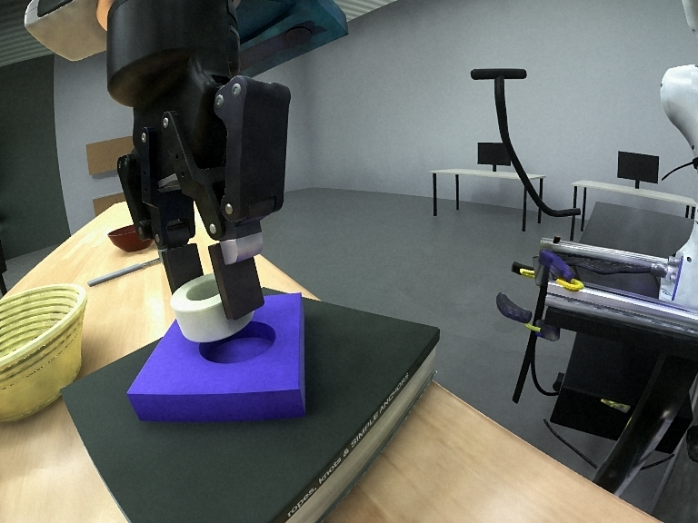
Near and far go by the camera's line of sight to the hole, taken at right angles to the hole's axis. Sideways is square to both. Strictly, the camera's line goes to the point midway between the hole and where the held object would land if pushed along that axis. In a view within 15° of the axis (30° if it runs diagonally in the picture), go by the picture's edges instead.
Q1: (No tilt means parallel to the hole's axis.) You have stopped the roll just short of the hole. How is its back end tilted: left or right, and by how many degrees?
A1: Left, 6°

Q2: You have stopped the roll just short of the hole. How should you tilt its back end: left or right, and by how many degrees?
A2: Right, 6°

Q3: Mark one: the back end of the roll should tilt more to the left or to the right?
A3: right

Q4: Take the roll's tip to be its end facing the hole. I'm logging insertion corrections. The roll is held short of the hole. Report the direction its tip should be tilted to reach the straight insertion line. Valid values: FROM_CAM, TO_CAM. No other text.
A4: TO_CAM

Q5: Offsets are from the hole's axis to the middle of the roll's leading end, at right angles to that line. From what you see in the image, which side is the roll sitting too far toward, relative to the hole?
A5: The left
